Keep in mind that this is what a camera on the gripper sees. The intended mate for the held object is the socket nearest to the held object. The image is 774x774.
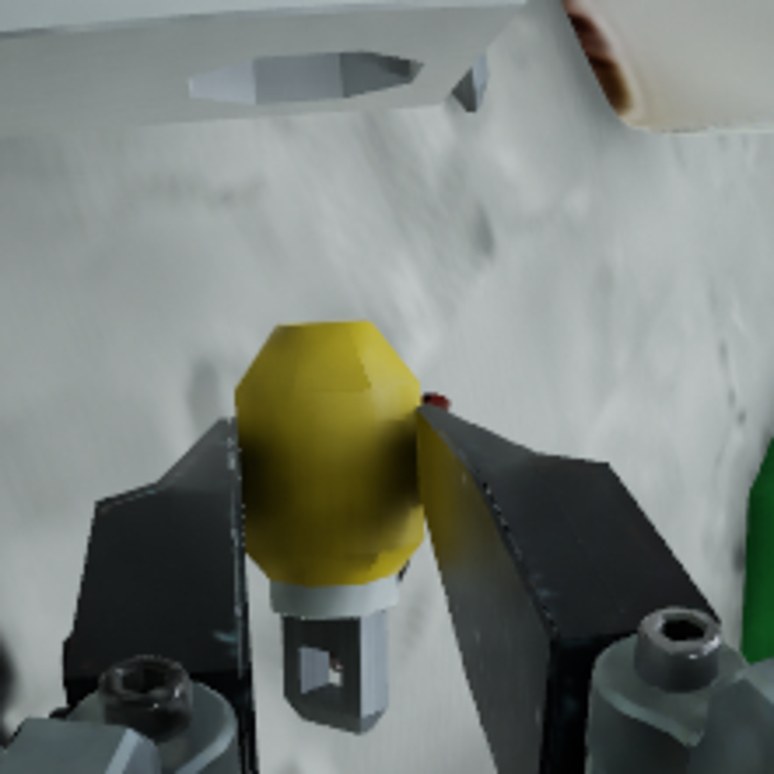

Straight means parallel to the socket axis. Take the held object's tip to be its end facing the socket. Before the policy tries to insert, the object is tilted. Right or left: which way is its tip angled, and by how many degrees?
Right, 2 degrees
